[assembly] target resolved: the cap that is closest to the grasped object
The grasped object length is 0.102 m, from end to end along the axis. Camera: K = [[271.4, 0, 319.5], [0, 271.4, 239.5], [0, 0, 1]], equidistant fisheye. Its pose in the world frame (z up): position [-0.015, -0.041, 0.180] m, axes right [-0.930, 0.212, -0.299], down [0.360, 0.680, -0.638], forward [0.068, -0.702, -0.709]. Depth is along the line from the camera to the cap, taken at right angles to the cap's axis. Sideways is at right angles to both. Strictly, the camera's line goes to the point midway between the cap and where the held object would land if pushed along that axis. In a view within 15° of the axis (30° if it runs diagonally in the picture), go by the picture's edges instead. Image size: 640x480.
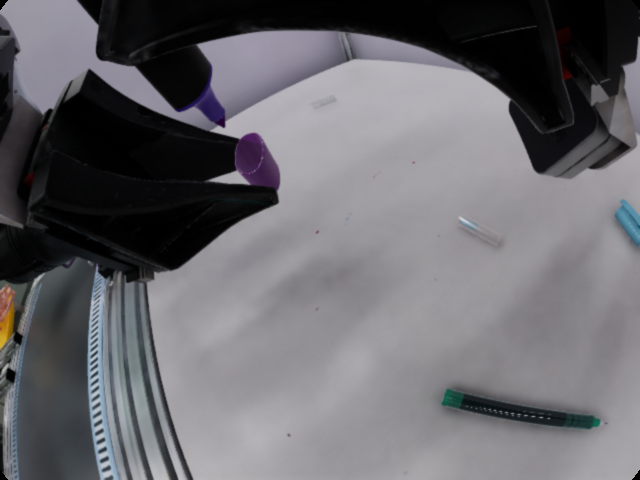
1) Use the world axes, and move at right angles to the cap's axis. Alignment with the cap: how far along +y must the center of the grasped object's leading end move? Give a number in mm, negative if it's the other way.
-2.8
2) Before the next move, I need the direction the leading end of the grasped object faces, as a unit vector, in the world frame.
[-0.04, -0.44, -0.90]
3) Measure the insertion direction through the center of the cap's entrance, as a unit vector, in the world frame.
[0.00, -0.45, -0.90]
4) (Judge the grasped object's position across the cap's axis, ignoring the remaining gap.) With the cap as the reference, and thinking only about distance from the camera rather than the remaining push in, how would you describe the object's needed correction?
Further from the camera
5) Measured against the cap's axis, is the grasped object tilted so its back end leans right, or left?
Left
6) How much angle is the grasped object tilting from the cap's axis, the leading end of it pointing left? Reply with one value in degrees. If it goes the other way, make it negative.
-2
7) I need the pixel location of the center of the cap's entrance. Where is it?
(248, 152)
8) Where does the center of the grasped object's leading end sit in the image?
(224, 124)
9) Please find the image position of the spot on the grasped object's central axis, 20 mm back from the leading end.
(200, 95)
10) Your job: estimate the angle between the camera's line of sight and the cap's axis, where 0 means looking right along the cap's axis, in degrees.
42
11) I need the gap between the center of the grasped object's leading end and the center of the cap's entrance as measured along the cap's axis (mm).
28.2
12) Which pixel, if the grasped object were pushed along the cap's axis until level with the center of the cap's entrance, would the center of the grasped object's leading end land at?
(249, 157)
